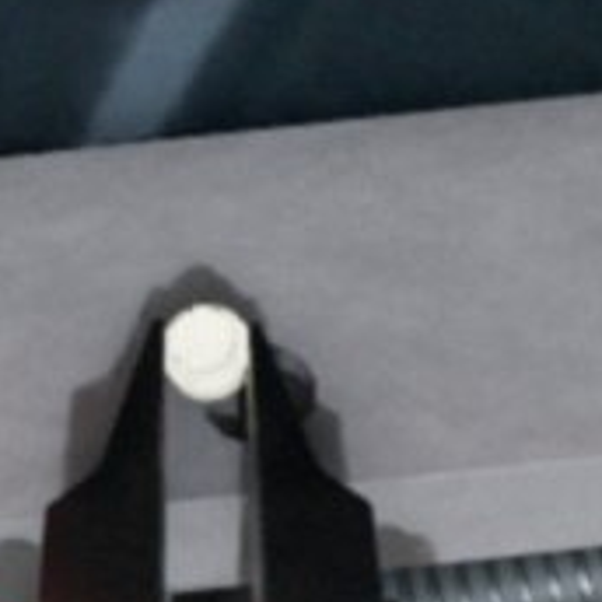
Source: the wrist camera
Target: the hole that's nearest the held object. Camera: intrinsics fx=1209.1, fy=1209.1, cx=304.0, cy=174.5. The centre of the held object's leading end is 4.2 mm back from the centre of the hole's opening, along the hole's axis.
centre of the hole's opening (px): (258, 391)
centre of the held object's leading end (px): (210, 358)
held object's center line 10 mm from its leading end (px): (201, 338)
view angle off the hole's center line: 32.8 deg
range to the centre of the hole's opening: 16.8 cm
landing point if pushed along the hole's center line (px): (214, 375)
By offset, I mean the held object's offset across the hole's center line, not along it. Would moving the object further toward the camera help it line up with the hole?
Yes
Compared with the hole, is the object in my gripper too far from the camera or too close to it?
It's too far from the camera.
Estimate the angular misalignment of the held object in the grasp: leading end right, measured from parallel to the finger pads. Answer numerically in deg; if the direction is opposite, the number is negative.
7.2
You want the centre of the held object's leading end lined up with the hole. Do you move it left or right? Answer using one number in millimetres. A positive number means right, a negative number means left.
5.5
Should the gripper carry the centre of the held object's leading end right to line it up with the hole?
yes
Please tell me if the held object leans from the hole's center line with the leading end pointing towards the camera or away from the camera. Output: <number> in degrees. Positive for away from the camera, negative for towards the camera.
18.7
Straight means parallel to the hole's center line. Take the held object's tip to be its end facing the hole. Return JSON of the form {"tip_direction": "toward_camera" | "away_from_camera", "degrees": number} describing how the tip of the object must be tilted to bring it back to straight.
{"tip_direction": "toward_camera", "degrees": 18.7}
